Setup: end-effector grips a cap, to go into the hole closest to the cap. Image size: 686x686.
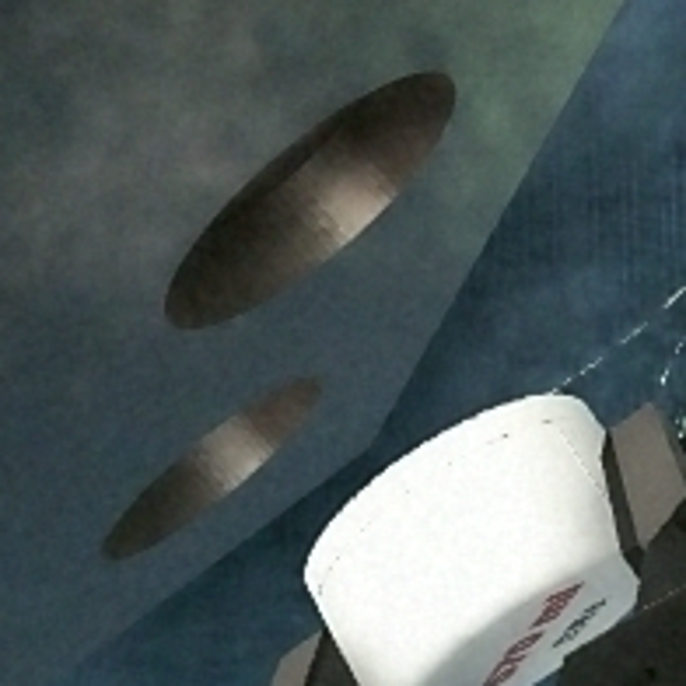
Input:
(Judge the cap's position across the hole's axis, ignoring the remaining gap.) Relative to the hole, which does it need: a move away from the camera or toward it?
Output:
toward

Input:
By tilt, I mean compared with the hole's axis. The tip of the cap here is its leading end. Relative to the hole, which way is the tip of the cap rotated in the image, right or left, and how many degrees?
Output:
Right, 8 degrees

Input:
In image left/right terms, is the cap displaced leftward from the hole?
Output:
Yes

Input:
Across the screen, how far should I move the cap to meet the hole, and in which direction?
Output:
8.6 mm to the right

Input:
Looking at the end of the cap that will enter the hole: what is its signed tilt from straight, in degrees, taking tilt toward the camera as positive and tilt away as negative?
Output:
-14°

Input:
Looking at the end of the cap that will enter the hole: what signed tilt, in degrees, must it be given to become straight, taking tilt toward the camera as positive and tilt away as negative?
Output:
14°
